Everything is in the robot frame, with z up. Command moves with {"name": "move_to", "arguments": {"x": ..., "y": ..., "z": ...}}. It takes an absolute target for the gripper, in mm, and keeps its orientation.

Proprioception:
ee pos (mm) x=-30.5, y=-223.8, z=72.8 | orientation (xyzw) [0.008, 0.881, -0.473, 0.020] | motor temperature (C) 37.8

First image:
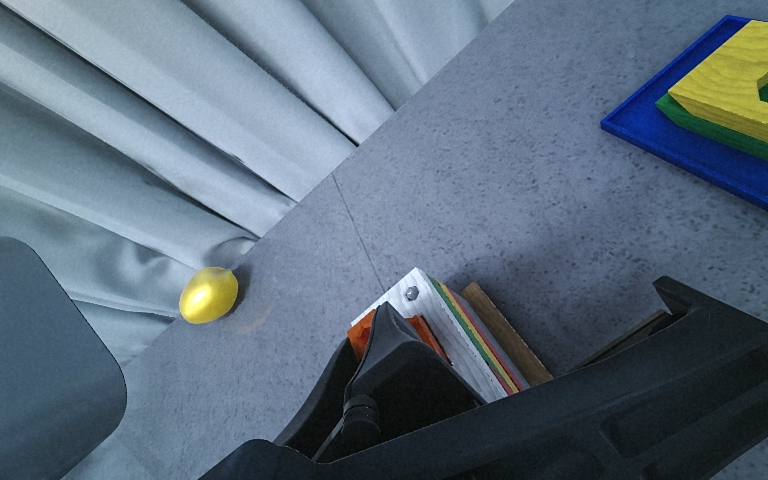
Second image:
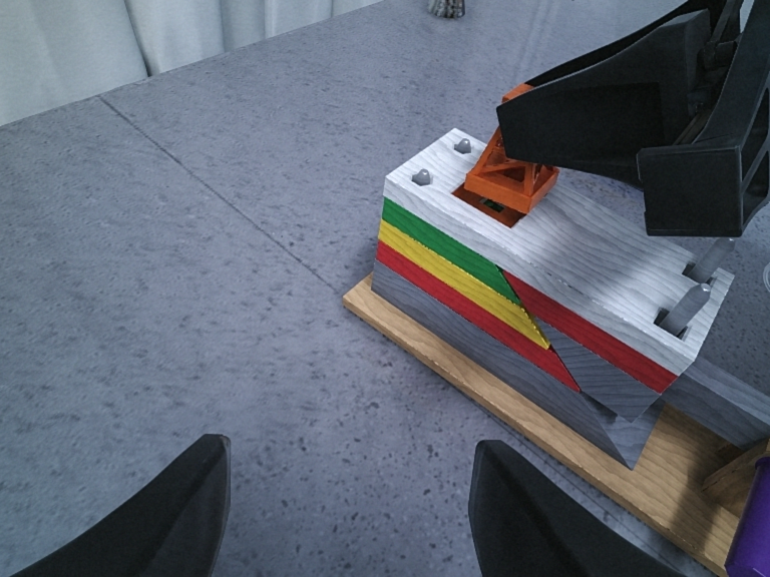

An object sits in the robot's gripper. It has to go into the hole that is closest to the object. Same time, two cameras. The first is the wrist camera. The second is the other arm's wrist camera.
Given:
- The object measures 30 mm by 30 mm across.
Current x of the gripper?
-30.5 mm
